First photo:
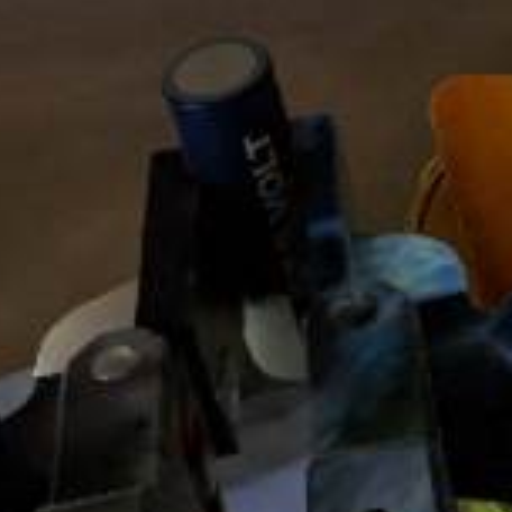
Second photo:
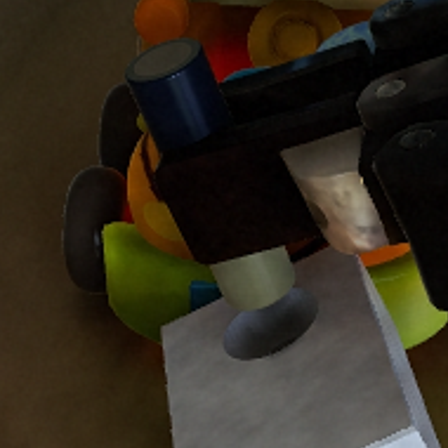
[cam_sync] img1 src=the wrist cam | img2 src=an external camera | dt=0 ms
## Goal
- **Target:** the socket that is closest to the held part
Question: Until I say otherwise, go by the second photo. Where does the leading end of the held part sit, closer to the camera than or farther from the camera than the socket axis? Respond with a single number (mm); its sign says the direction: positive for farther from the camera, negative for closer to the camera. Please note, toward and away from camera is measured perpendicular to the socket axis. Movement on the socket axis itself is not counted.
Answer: 6.9

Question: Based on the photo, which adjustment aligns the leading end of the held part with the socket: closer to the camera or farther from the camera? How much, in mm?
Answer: Closer, 6.9 mm

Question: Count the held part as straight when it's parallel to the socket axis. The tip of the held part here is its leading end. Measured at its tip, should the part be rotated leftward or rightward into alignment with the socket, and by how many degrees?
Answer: Rightward, 6°

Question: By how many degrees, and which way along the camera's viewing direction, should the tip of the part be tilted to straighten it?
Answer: 4° toward the camera
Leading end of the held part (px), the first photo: [301, 349]
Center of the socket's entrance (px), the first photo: [259, 377]
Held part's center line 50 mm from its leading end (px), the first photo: [215, 70]
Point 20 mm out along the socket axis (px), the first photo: [227, 268]
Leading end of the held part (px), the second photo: [262, 292]
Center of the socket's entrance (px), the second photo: [270, 323]
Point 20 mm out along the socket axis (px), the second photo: [221, 239]
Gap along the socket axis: 2.5 mm
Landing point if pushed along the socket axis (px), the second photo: [268, 302]
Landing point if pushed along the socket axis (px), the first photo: [305, 362]

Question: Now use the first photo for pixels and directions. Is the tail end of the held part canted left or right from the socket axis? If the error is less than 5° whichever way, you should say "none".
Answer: none

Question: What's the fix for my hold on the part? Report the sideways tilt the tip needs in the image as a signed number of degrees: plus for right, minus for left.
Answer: -2°
